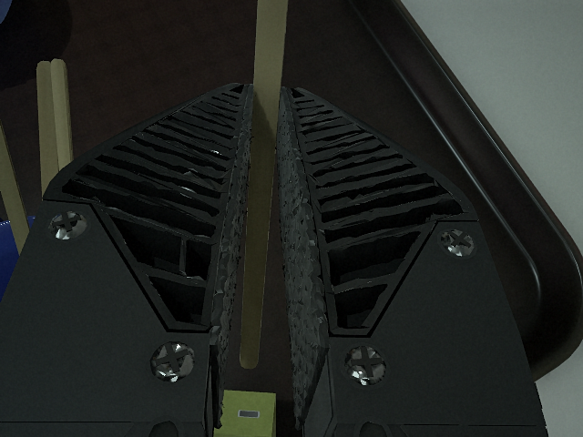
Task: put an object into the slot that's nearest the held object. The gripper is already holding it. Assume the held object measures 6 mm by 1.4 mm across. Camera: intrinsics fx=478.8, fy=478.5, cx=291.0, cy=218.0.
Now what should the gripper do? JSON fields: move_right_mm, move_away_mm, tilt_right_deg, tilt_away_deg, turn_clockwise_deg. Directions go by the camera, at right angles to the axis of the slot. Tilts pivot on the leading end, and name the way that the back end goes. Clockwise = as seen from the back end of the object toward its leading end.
{"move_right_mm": -0.9, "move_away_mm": -1.5, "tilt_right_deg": -5, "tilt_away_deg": -5, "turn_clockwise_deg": 1}
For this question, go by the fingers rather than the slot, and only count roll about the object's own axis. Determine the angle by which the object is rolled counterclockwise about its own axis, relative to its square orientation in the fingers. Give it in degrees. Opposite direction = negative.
-5
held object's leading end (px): (248, 367)
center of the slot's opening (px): (248, 414)
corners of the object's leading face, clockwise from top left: (241, 364), (256, 366), (255, 369), (240, 368)
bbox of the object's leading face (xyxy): [240, 364, 256, 369]
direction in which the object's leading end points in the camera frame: [-0.09, 0.82, 0.57]
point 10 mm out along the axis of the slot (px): (247, 399)
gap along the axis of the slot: 2.76 cm
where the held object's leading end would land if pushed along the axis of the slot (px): (251, 409)
